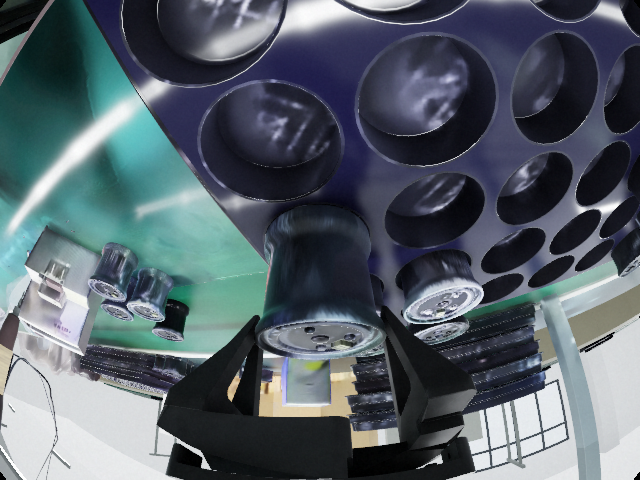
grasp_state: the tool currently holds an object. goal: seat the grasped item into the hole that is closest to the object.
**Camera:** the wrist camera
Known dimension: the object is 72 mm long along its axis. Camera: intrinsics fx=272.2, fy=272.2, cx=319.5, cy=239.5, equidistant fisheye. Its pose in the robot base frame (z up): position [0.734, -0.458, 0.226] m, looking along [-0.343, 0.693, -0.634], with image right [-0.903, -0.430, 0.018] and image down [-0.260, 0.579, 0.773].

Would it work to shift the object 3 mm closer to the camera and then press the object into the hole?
Not yet. That move goes the wrong way. Move the object 3 mm farther from the camera. Then guide it straight in.
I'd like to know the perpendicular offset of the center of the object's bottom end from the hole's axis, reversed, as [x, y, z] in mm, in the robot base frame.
[-1.7, 2.8, 0.0]
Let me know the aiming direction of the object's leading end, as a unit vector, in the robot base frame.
[0.01, 0.00, -1.00]
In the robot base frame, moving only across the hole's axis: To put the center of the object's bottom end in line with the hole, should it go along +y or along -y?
+y
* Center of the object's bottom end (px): x=317, y=241
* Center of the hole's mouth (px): x=317, y=241
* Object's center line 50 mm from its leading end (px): x=319, y=308
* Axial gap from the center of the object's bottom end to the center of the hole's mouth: 2 mm
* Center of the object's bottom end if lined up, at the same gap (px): x=317, y=244
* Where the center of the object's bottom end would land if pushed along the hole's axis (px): x=317, y=238
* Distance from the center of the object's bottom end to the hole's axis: 3 mm
